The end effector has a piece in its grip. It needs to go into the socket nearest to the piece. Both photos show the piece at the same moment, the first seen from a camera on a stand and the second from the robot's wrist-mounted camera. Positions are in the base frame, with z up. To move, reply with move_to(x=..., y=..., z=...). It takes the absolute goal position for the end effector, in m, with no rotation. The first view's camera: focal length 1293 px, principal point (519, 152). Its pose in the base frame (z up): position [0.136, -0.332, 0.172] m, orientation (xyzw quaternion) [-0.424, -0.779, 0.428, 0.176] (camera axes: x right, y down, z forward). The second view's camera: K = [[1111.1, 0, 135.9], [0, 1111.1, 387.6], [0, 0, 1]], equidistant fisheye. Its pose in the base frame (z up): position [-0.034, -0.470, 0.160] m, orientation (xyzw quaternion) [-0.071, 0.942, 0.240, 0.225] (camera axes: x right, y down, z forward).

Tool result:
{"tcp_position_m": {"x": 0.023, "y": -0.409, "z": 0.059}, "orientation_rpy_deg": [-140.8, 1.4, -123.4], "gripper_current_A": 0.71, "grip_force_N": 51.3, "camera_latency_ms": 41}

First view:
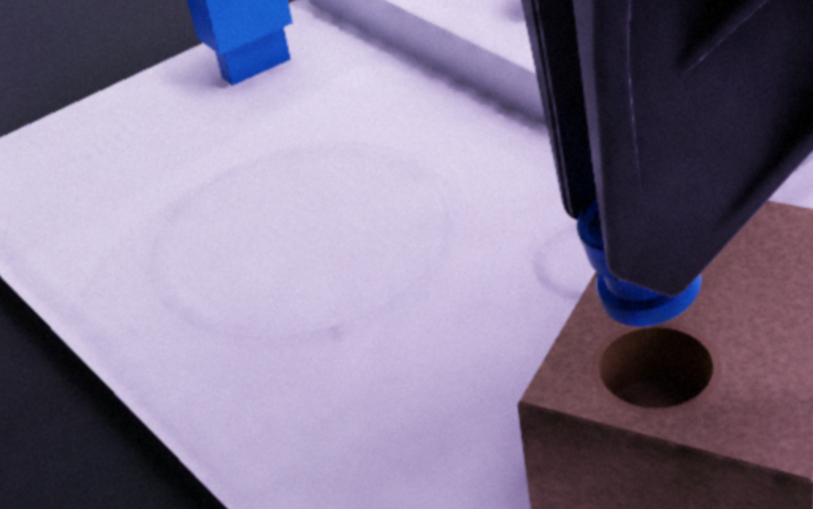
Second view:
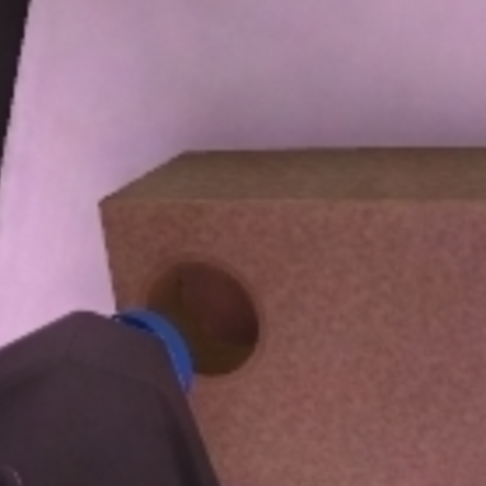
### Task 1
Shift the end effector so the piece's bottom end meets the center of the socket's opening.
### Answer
move_to(x=0.022, y=-0.409, z=0.044)
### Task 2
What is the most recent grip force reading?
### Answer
51.3 N
